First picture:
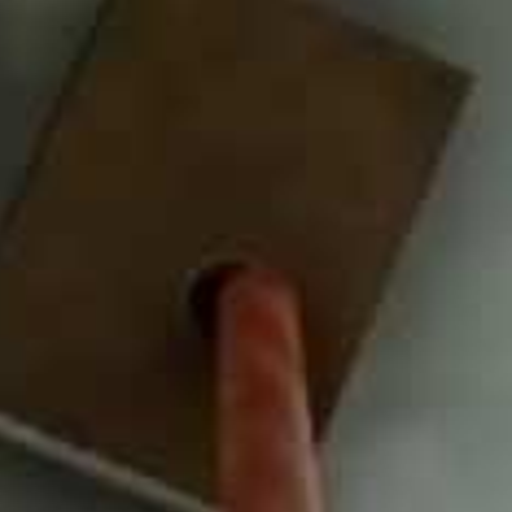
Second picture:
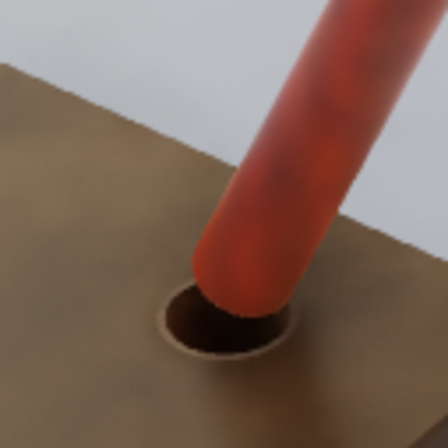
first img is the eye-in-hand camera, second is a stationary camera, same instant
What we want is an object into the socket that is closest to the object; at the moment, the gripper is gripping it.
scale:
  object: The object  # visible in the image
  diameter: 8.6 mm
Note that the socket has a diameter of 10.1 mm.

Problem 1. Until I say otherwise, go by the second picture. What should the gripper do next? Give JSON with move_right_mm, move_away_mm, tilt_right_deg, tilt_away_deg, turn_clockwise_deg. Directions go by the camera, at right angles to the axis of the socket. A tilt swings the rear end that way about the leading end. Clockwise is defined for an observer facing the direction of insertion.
{"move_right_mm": -1.2, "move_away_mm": -2.7, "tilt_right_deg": -21, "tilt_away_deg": 14, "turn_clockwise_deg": 0}
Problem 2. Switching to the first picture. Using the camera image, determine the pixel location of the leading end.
(257, 303)
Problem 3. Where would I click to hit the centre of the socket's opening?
(230, 302)
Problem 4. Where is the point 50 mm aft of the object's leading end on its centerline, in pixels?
(266, 455)
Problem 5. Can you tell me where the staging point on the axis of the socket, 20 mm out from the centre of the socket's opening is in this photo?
(253, 278)
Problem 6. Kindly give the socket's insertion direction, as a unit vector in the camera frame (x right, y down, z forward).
[-0.12, 0.02, 0.99]
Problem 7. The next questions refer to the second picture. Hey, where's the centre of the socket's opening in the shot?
(227, 315)
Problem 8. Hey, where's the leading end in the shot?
(240, 277)
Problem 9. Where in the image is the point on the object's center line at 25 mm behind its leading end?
(344, 85)
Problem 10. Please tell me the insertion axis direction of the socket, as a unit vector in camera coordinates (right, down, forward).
[0.06, 0.79, 0.61]
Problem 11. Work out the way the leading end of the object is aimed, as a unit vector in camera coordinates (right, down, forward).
[-0.31, 0.60, 0.74]
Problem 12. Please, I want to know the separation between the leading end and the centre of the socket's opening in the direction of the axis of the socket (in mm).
2 mm
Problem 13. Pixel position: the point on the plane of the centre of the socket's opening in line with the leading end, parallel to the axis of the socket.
(241, 294)
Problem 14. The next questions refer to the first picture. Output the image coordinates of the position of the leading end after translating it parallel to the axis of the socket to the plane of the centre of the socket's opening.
(255, 305)
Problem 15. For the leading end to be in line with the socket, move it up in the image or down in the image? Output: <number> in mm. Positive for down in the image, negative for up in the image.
0
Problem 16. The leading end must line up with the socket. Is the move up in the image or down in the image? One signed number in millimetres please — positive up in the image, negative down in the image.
0
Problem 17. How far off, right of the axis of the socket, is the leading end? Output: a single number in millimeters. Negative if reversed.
3
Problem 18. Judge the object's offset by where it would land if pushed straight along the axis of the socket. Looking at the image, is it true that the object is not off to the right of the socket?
No
